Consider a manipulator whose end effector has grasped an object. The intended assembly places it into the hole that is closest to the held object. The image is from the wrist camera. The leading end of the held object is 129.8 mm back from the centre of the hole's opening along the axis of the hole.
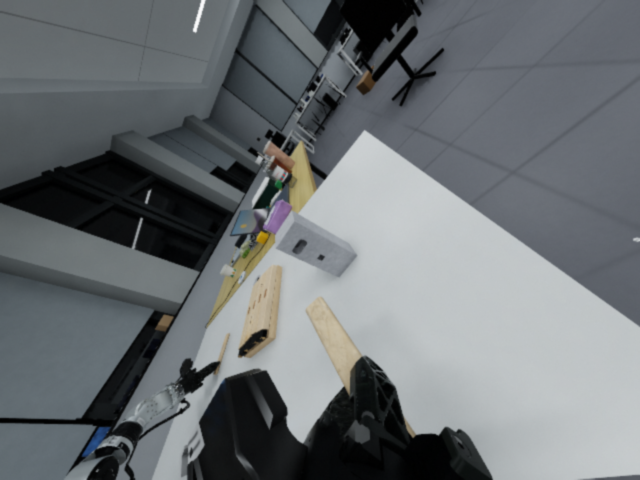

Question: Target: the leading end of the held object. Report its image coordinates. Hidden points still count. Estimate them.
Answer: (314, 304)
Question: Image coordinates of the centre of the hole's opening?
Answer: (299, 247)
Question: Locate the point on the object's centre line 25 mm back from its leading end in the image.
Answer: (323, 319)
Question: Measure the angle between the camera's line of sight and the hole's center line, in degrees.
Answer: 31.3
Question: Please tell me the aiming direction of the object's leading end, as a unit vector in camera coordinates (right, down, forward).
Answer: [-0.41, -0.38, 0.83]
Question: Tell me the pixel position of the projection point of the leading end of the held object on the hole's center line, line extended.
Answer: (314, 304)
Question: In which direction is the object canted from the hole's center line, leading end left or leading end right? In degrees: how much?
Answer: 12.1° left
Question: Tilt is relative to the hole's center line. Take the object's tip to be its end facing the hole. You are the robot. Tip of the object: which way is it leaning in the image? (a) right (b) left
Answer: b
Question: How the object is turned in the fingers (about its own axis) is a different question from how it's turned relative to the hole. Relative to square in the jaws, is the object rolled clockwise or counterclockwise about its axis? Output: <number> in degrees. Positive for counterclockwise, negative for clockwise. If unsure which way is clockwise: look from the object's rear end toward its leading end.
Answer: -19.8
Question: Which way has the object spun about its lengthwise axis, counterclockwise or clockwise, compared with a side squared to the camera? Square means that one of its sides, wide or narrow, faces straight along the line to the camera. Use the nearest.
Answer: counterclockwise
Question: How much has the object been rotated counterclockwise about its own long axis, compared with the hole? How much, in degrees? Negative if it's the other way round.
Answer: -19.6
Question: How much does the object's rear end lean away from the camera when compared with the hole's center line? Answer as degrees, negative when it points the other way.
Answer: -2.4
